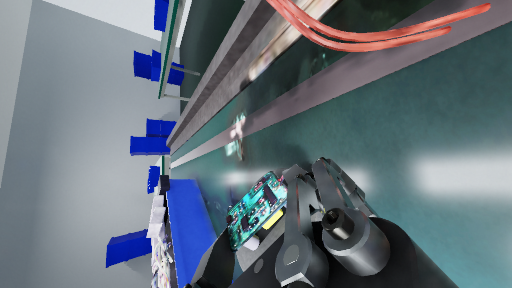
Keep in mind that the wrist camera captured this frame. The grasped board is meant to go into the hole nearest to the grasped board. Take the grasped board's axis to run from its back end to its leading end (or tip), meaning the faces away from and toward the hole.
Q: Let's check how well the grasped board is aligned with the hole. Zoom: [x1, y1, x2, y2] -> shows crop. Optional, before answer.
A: [190, 138, 340, 288]
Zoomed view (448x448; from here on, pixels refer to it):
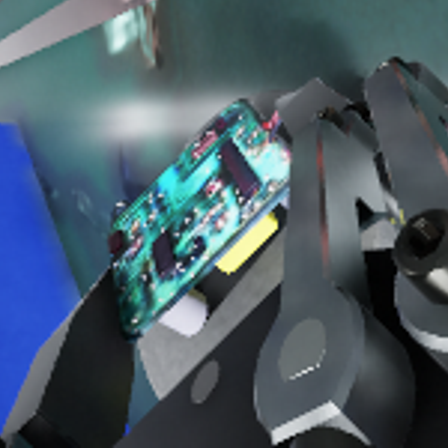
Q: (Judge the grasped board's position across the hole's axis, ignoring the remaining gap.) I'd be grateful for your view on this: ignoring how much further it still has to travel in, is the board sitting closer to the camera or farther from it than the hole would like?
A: closer
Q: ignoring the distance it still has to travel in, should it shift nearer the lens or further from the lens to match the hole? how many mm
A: further from the lens, 11.3 mm
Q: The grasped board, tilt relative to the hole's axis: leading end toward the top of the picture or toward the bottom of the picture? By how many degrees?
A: Down, 8.1°
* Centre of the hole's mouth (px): (233, 230)
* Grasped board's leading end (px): (239, 237)
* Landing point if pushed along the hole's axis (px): (254, 245)
